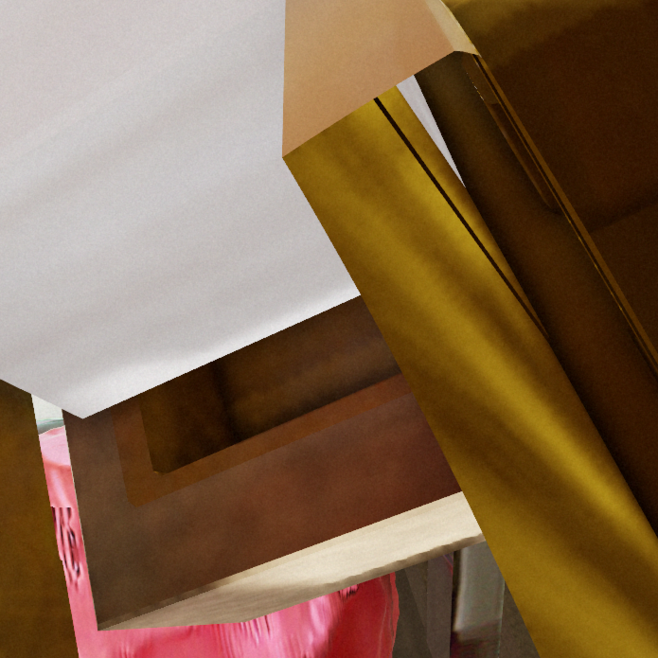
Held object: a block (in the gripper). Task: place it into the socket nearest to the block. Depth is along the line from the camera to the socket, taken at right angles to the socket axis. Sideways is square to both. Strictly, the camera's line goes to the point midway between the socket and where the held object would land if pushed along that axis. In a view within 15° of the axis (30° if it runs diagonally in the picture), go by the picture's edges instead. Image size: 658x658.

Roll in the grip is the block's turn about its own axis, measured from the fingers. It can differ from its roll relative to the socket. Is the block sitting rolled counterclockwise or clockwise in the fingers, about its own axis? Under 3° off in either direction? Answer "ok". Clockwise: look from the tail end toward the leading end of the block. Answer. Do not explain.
ok
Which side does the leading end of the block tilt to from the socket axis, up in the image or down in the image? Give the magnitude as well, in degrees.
Down, 7°
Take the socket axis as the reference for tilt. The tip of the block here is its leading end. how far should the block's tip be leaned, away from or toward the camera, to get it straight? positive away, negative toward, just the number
+8°
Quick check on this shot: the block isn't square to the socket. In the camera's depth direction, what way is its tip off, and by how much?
Toward the camera, 8°
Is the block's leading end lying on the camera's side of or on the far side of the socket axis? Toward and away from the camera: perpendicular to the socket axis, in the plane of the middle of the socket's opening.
Far side
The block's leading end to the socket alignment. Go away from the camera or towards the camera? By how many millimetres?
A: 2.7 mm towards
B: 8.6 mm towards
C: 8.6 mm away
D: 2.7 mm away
A
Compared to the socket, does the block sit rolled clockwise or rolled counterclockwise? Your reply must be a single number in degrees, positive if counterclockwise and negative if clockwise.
-1
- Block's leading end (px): (250, 245)
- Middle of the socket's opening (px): (310, 283)
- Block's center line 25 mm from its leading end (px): (35, 63)
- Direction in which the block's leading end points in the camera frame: [0.57, 0.47, 0.67]
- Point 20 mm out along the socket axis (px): (175, 204)
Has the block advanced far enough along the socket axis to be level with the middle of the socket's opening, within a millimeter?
No
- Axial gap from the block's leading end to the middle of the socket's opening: 6.4 mm
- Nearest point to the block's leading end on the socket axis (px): (273, 261)
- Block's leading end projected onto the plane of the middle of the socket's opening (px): (287, 267)
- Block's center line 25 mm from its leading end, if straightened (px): (36, 119)
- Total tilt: 10°
